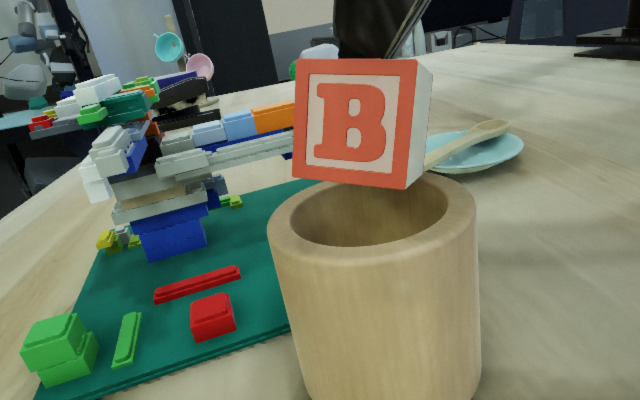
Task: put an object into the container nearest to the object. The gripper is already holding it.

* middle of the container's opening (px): (366, 205)
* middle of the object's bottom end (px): (362, 175)
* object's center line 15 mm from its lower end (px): (366, 120)
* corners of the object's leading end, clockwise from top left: (291, 177), (331, 165), (422, 174), (405, 190)
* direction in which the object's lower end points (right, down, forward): [-0.05, 0.98, 0.21]
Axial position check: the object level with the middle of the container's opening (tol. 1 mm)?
no
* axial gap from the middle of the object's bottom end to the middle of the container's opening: 9.1 mm
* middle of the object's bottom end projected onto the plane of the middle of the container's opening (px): (366, 205)
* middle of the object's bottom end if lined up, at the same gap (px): (362, 175)
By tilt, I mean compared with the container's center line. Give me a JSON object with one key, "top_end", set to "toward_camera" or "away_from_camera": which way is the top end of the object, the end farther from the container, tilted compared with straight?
{"top_end": "away_from_camera"}
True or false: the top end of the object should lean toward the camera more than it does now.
True
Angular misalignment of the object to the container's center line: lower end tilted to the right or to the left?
left
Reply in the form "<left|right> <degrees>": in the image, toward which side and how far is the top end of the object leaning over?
right 12
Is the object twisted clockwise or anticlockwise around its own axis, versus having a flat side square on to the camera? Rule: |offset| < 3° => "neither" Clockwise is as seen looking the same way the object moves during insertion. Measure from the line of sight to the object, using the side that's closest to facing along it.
clockwise
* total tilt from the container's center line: 17°
